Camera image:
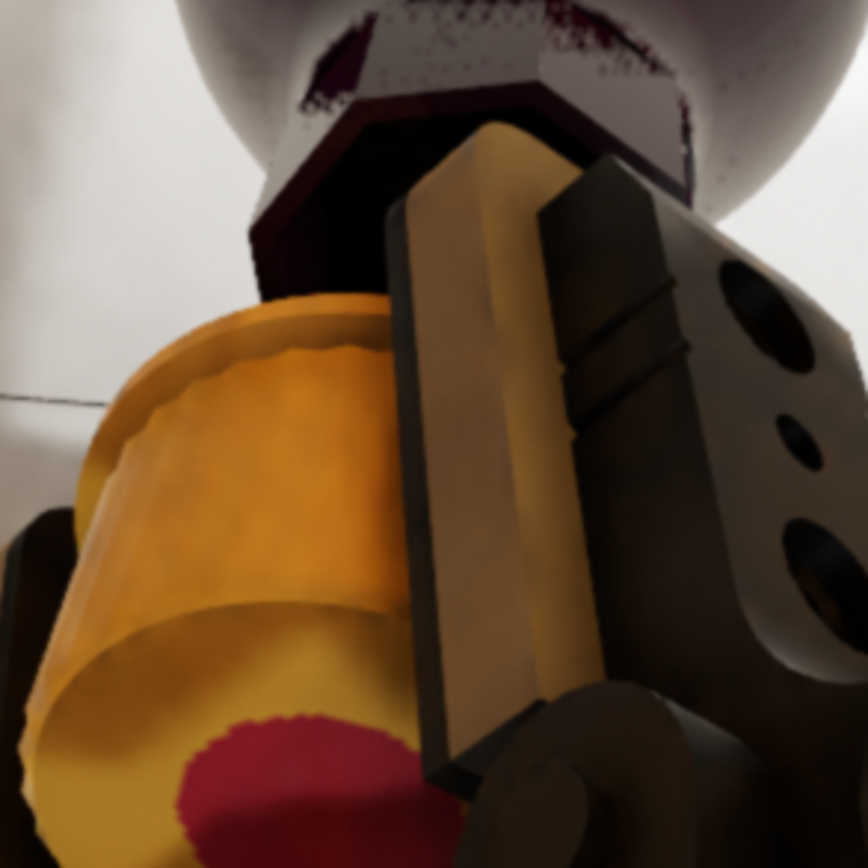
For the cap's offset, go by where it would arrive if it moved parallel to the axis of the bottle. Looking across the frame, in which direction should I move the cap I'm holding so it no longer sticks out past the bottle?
To the right.

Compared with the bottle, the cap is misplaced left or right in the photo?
Left

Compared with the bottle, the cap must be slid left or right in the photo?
Right

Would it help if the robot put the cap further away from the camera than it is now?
No

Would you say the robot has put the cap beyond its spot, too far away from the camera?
Yes

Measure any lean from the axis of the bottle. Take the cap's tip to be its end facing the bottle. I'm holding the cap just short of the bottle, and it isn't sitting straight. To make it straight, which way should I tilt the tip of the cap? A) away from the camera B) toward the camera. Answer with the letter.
A
